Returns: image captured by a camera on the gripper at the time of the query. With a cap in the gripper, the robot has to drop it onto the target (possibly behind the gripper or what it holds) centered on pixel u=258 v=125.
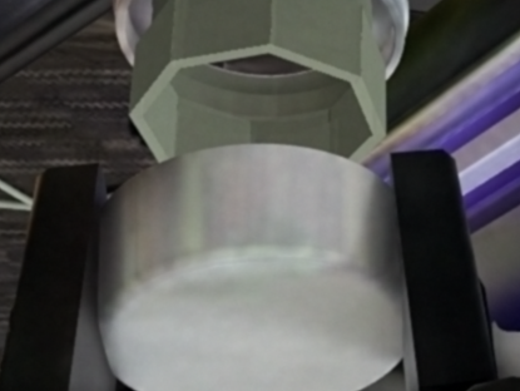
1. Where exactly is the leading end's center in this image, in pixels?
(251,235)
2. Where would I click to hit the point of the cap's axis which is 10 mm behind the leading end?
(255,314)
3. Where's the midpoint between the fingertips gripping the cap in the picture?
(253,224)
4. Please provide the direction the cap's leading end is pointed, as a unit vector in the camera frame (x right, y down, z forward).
[-0.05, -0.85, 0.53]
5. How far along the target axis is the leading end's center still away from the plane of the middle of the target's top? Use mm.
13.8 mm
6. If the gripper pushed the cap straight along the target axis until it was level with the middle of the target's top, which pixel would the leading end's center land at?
(256,133)
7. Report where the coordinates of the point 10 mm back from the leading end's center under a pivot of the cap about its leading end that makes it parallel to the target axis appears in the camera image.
(247,315)
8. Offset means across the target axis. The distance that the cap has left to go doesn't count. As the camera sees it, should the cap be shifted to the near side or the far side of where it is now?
the near side
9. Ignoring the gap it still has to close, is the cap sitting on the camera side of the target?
No
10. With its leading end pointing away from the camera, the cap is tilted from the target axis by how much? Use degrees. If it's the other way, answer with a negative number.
1
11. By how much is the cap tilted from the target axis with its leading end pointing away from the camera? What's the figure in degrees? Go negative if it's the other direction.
1
